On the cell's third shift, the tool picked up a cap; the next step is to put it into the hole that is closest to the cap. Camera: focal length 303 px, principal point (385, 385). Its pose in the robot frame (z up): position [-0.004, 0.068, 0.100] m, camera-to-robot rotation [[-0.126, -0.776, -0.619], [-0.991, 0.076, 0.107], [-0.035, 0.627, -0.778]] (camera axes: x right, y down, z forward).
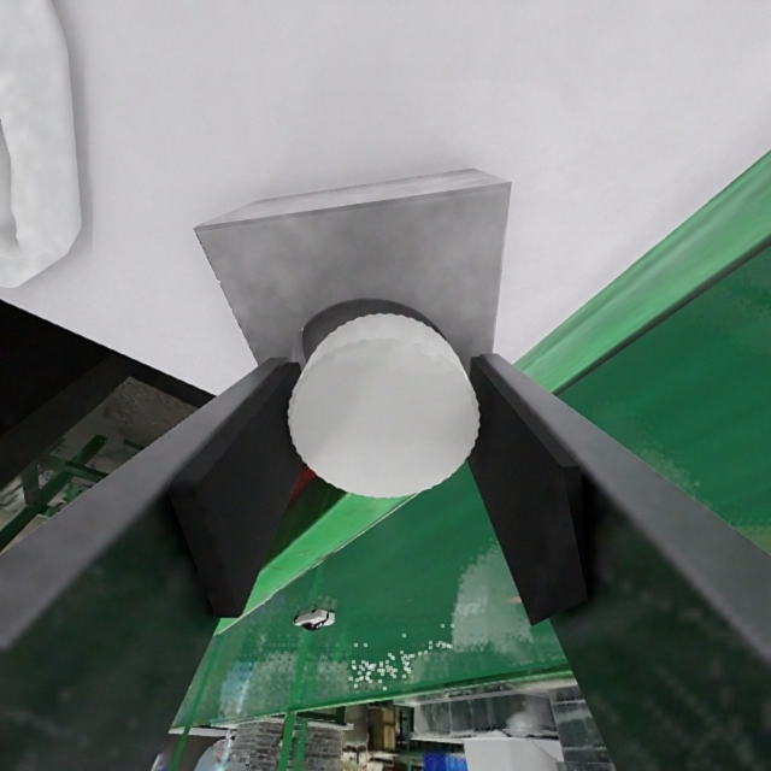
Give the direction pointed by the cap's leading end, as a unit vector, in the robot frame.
[-0.20, 0.05, -0.98]
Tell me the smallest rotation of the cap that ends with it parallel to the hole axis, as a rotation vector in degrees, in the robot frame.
[-3, -11, 0]
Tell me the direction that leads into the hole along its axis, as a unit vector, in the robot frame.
[0.00, 0.00, -1.00]
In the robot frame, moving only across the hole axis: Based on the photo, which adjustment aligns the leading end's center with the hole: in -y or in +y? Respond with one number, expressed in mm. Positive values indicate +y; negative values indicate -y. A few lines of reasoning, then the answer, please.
Move right ≈ -3.5 mm, along [-0.21, -0.98, 0.00]
Move away from the camera ≈ 0.2 mm, along [-0.98, 0.21, 0.00]
y: -3.5 × -0.98 + 0.2 × 0.21 = 3.5 mm
Answer: 3.5
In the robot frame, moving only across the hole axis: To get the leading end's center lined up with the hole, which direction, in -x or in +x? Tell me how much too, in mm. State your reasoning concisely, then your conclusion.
Move right ≈ -3.5 mm, along [-0.21, -0.98, 0.00]
Move away from the camera ≈ 0.2 mm, along [-0.98, 0.21, 0.00]
x: -3.5 × -0.21 + 0.2 × -0.98 = 0.5 mm
Answer: +x, 0.5 mm
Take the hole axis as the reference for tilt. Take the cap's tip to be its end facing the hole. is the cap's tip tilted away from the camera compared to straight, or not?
yes
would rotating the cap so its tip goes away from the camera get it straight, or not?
no
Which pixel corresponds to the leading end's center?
(384, 388)
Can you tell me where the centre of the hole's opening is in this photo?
(372, 375)
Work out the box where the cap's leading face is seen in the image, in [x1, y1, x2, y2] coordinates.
[308, 312, 461, 449]
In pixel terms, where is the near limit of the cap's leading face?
(392, 312)
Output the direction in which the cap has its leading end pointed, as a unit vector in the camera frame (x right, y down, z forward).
[0.01, -0.46, 0.89]
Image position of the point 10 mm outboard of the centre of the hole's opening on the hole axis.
(369, 400)
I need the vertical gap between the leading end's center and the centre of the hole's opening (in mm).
5.4 mm
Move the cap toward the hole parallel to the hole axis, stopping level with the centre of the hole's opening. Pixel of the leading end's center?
(385, 375)
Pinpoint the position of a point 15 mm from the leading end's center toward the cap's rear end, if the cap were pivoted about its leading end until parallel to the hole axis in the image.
(382, 433)
